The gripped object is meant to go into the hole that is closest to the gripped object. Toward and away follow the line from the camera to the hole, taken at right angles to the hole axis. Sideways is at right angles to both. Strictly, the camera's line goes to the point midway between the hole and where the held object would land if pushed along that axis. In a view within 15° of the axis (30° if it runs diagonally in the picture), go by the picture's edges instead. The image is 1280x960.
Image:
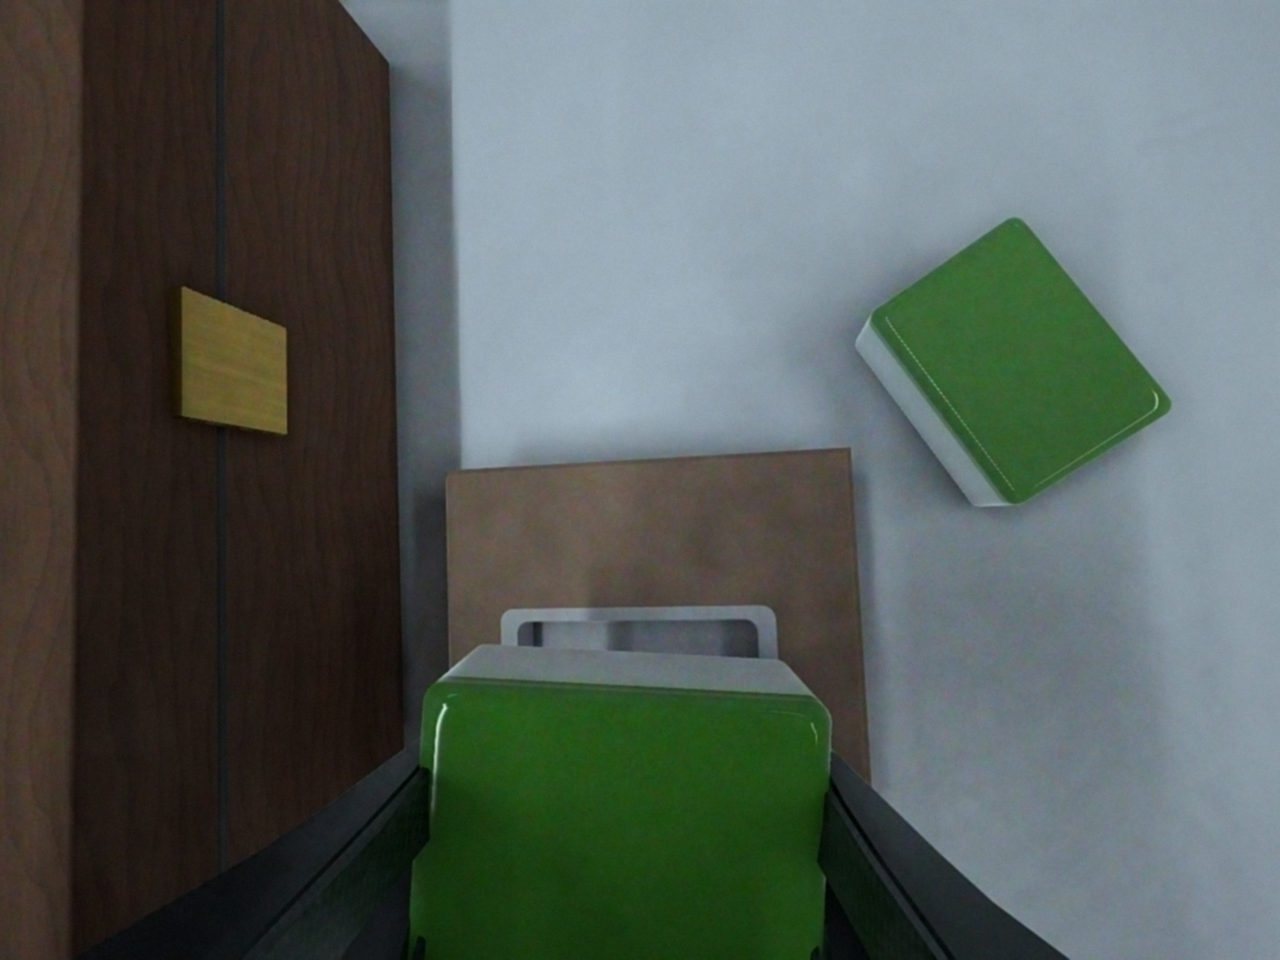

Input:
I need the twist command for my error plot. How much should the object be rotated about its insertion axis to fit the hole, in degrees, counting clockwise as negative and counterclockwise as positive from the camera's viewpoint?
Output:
5°
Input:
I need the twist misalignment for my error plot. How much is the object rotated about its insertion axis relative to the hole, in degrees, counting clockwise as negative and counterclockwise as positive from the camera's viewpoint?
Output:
-5°
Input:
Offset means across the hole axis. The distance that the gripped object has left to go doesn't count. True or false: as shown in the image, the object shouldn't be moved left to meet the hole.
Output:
False
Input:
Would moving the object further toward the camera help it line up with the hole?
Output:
No
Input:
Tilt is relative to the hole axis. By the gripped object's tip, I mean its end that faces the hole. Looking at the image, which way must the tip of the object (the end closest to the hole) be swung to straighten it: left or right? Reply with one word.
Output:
right
